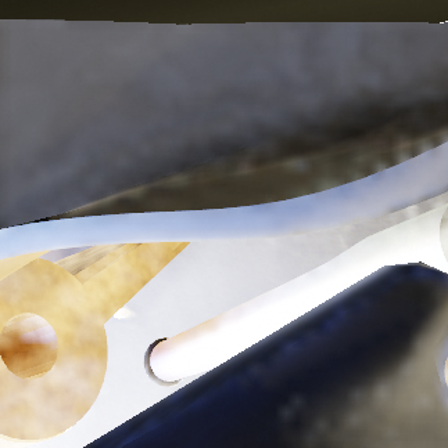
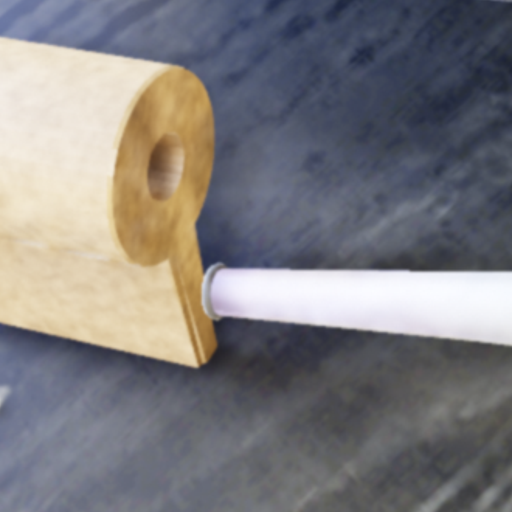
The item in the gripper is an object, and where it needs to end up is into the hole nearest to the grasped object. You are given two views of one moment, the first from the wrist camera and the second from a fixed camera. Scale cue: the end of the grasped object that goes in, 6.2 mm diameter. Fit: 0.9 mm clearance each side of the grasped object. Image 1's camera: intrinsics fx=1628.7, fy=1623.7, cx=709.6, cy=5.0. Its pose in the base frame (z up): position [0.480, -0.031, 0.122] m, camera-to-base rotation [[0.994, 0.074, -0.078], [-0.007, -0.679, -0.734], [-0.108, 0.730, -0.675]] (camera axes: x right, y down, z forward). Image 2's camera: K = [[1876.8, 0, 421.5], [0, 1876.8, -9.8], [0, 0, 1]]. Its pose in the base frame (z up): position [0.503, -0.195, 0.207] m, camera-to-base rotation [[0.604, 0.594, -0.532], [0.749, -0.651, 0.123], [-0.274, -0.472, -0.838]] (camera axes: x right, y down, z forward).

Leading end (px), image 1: (164,363)
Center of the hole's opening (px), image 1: (29,346)
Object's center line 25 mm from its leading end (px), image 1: (283,316)
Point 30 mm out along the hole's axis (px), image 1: (193,287)
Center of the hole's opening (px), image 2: (165,167)
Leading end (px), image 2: (214,291)
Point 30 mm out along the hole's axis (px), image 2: (409,212)
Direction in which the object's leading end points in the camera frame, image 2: [-0.93, 0.01, 0.37]
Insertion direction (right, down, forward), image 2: [-0.92, -0.13, 0.37]
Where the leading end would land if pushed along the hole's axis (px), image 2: (135,274)
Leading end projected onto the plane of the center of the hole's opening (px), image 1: (112,380)
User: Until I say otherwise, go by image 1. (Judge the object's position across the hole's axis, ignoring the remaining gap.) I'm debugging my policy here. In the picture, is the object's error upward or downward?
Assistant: Downward
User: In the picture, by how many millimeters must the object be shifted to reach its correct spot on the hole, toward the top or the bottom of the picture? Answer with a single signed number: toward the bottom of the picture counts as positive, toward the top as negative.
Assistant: -7 mm
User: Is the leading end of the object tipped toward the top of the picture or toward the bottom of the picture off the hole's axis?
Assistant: Down
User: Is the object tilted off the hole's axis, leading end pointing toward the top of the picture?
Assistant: No
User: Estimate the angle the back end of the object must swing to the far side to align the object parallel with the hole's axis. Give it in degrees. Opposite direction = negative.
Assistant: 7
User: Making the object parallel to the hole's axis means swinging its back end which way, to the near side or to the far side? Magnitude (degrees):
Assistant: Far side, 7 deg
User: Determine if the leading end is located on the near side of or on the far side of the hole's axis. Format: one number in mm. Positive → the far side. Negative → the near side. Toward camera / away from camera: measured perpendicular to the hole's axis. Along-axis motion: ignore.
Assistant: 10
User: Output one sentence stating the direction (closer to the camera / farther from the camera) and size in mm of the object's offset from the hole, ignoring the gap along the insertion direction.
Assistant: The object is 10 mm farther from the camera.
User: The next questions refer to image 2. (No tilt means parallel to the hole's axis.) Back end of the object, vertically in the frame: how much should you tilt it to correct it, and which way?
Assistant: 7°, down
